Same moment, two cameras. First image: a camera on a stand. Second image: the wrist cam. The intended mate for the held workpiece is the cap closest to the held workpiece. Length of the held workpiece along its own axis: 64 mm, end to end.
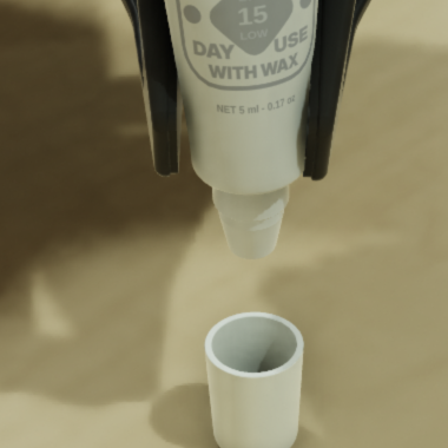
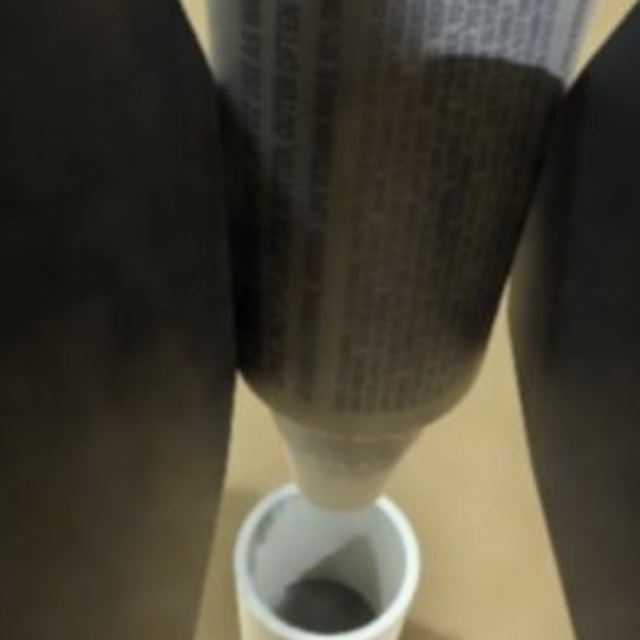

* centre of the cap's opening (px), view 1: (254, 343)
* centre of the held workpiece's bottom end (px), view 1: (252, 246)
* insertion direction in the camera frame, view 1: [0.03, 0.78, 0.62]
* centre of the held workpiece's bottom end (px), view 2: (340, 475)
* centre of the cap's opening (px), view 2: (327, 558)
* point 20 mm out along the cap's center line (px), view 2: (345, 436)
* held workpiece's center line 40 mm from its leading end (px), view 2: (401, 17)
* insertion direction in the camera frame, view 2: [-0.09, 0.57, 0.82]
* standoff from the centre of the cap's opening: 17.2 mm
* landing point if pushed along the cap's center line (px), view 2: (325, 576)
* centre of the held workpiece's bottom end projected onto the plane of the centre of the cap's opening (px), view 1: (255, 337)
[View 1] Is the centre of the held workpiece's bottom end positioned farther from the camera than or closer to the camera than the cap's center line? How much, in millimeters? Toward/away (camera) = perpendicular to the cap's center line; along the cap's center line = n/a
farther, 1.5 mm
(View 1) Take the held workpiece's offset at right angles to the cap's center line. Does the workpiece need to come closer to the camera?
Yes.
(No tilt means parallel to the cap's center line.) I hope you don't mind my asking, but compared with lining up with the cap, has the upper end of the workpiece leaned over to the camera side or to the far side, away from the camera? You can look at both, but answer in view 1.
Camera side
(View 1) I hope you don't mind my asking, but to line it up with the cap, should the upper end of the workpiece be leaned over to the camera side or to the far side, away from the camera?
Far side
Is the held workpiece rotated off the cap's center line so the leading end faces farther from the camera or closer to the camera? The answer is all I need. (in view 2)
closer
